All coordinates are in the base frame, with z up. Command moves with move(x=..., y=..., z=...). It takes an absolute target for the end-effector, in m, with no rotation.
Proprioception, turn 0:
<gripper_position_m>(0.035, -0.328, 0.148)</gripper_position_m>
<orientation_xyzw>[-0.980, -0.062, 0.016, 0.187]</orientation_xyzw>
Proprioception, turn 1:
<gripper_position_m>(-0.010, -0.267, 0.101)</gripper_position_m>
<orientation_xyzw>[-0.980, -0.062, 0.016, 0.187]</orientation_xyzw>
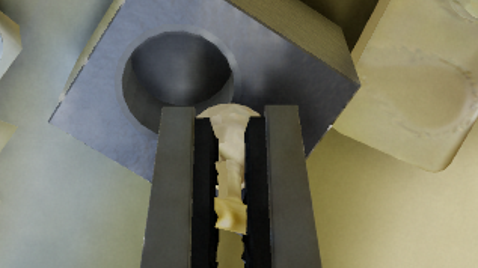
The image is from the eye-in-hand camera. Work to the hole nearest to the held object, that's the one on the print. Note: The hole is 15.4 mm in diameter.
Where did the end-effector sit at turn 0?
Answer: (0.035, -0.328, 0.148)
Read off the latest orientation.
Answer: [-0.980, -0.062, 0.016, 0.187]
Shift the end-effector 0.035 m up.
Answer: move(x=-0.010, y=-0.267, z=0.136)
